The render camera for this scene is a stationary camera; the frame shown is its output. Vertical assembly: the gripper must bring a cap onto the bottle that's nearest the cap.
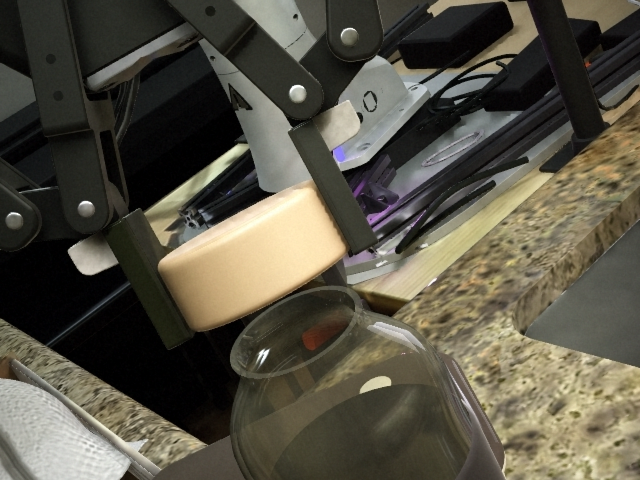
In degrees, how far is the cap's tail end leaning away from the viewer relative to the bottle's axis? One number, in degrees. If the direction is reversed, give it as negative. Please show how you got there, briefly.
If it were straight, the cap would be seen about 65° from end-on
It's seen about 82° from end-on
Its tail end leans 82 - 65 = 17° away from the viewer, so its lower end points toward the viewer
Final answer: 17
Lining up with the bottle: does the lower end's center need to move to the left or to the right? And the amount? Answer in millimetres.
Left, 0.5 mm
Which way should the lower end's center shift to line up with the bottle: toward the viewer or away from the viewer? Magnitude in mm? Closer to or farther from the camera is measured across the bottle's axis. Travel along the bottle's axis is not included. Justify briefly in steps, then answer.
Lower end at [273, 287], bottle at [294, 329]
Gap along the axis ≈ 15.9 mm
Pushed straight on, it lands at [298, 332]
Its miss has a component of 4.3 px toward the viewer
Scale that way ≈ 1.67 px/mm
Offset = 4.3 / 1.67 = 2.6 mm
Final answer: Away, 2.6 mm
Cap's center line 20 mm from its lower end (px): [238, 223]
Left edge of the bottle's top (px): [230, 365]
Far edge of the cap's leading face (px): [267, 277]
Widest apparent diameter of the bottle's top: 146 px
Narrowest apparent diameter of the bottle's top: 68 px
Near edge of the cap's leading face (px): [280, 299]
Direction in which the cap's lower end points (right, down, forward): [0.47, 0.87, 0.12]
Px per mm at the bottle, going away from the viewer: 1.7
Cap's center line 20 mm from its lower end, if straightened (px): [240, 227]
